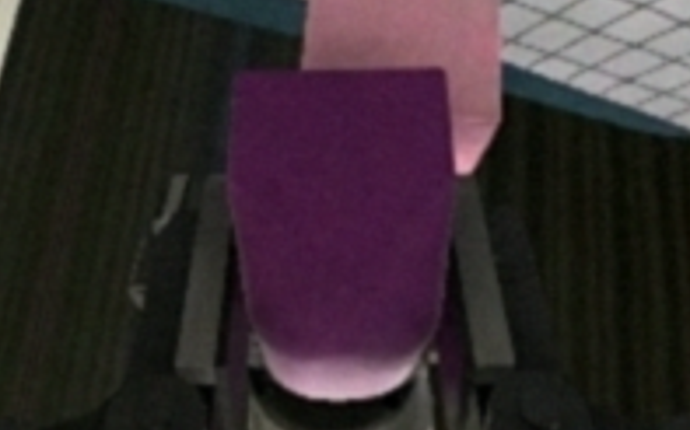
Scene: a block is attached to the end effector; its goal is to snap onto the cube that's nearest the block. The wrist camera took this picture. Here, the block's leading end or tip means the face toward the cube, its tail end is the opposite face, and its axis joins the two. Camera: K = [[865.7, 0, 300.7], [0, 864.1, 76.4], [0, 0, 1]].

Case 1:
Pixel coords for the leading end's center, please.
[340, 154]
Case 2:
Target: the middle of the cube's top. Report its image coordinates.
[389, 150]
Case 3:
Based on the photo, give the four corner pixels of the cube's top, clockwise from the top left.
[294, 105], [501, 125], [466, 188], [298, 171]
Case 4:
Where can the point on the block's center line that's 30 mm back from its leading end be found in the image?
[344, 330]
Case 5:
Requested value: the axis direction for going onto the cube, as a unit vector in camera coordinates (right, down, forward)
[0.11, -0.91, 0.40]
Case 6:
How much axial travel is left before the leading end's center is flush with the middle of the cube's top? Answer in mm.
4.2 mm
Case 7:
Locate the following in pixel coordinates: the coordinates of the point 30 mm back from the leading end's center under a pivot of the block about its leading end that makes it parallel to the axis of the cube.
[322, 331]
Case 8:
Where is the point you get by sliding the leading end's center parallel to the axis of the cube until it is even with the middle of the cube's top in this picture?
[342, 131]
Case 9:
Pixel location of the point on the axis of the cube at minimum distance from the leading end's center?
[387, 172]
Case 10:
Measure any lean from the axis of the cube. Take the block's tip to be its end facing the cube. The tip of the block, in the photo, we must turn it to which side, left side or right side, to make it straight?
right
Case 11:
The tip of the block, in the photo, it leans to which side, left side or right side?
left
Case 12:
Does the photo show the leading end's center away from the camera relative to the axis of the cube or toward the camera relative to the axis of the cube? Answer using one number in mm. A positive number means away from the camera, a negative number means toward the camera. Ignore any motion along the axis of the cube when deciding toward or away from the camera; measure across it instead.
-7.8
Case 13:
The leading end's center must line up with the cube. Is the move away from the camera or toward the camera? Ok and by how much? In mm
away, 7.8 mm
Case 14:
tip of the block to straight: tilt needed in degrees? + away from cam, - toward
-4°
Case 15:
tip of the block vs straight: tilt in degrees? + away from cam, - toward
+4°
